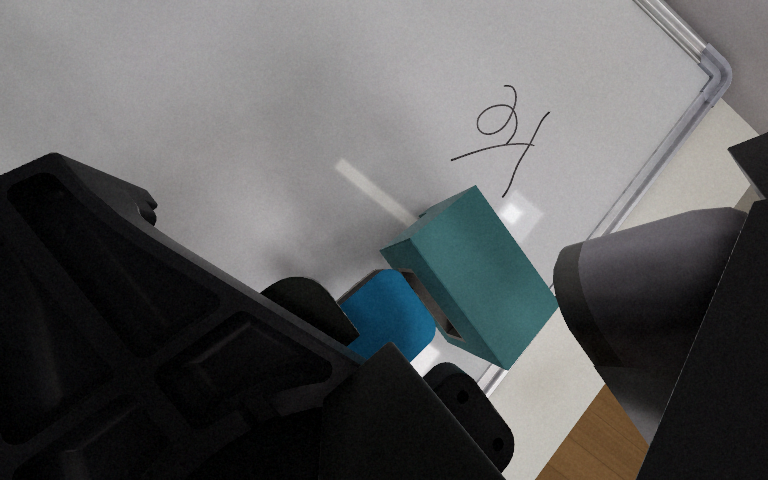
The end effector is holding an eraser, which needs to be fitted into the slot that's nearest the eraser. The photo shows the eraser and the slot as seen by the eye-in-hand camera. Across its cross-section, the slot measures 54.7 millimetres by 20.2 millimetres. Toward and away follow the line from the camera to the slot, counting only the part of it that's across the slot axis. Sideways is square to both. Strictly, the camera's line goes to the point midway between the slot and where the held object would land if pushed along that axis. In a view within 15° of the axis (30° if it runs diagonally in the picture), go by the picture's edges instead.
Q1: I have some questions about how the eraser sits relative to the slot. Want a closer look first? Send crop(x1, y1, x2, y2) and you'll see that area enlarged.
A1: crop(290, 190, 470, 370)
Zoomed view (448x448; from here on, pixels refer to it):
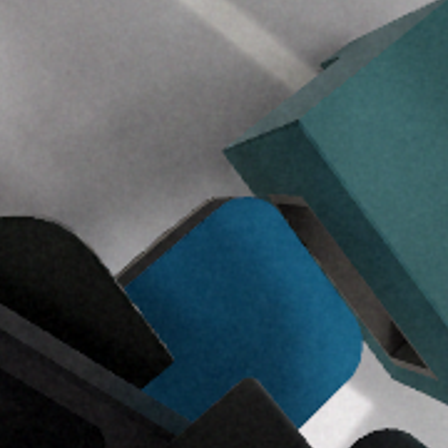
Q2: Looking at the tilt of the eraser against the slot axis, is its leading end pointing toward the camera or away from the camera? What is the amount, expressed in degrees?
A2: away, 1°
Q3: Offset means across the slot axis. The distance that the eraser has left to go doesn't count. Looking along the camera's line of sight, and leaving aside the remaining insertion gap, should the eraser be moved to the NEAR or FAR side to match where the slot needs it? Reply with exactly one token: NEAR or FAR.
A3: FAR
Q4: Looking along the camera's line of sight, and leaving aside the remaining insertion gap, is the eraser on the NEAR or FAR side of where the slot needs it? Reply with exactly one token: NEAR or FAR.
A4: NEAR
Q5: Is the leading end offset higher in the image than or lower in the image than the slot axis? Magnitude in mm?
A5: higher, 11.5 mm
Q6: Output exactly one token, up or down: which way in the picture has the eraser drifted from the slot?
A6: up
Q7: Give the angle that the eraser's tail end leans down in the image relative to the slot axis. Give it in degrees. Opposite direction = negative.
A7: -1
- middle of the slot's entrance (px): (349, 284)
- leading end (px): (305, 261)
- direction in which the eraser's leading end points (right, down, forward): [0.76, -0.56, 0.33]
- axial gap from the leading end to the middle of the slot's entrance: 9.0 mm
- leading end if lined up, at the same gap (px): (325, 307)
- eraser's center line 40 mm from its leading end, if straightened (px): (175, 380)
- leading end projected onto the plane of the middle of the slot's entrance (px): (331, 237)
